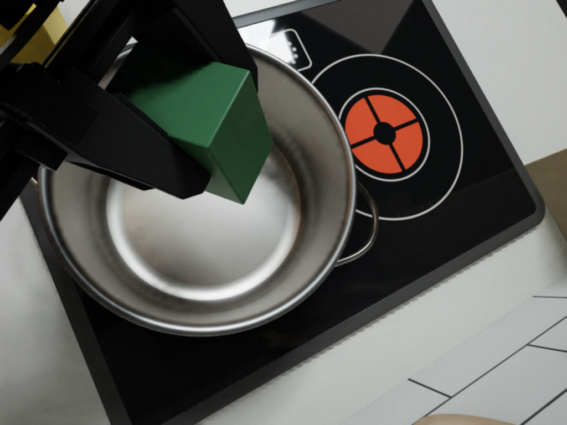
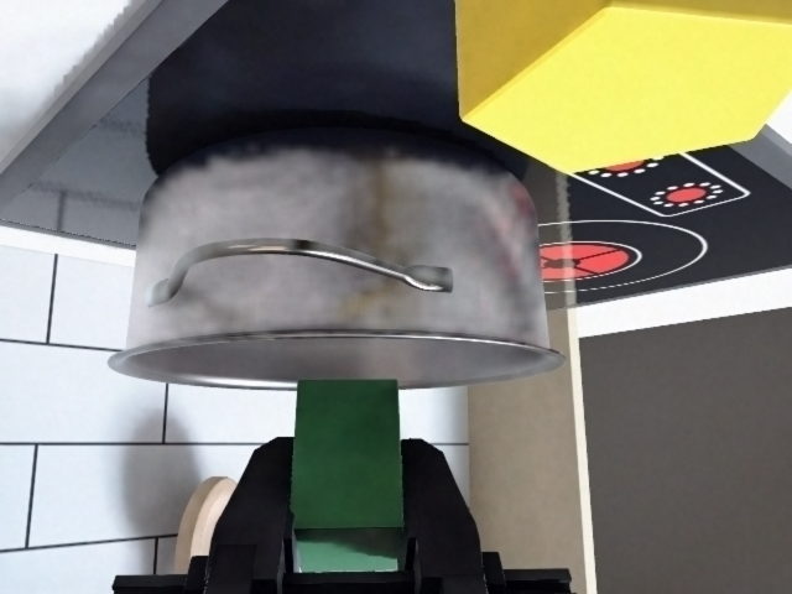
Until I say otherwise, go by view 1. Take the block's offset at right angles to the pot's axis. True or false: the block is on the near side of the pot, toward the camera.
False
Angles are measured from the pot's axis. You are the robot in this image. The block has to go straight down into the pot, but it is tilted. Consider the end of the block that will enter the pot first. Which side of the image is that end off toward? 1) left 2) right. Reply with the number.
2
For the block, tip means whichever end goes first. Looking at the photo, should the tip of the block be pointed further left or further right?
It should be pointed further left.
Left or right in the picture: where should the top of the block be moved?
Right
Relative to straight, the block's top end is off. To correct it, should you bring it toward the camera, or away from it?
toward
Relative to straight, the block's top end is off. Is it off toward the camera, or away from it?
away
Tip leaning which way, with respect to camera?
Toward the camera.
